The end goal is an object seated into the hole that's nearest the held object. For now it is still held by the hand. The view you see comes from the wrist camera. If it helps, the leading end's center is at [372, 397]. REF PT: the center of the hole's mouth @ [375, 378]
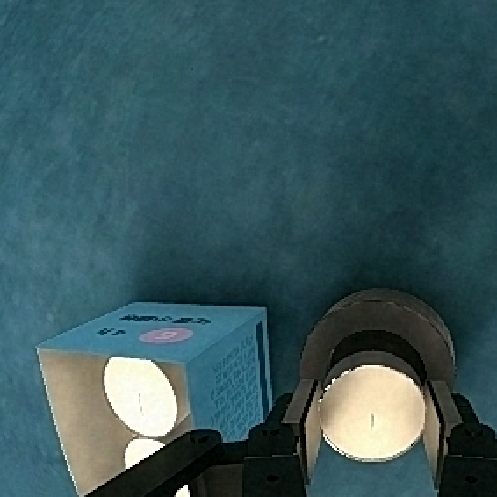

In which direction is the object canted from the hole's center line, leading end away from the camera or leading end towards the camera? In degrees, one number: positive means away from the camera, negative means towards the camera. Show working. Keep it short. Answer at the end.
Leading end at [372, 397]
10 mm back along its center line: [372, 409]
If it were straight, that would be at [368, 409]
The difference has a component of 1.1 px towards the camera
At about 2.46 px/mm, that's 1.1 / 2.46 = 0.4 mm
Its rear end leans asin(0.4 / 10) = 2° that way, so its leading end points away from the camera
Answer: 2
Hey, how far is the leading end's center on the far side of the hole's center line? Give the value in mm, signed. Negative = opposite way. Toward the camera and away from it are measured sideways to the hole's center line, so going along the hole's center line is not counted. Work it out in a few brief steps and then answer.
Leading end at [372, 397], hole at [375, 378]
Gap along the axis ≈ 8.4 mm
Pushed straight in, it lands at [375, 388]
Its miss has a component of 9.4 px away from the camera
Scale that way ≈ 2.31 px/mm
Offset = 9.4 / 2.31 = 4.1 mm
Answer: 4.1
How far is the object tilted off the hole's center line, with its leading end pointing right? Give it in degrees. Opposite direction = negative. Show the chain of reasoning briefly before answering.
Leading end at [372, 397]
10 mm back along its center line: [372, 409]
If it were straight, that would be at [368, 409]
The difference has a component of 3.8 px right
At about 2.82 px/mm, that's 3.8 / 2.82 = 1.3 mm
Its rear end leans asin(1.3 / 10) = 7° that way, so its leading end points left
Answer: -7
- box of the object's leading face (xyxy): [321, 350, 422, 440]
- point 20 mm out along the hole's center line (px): [367, 401]
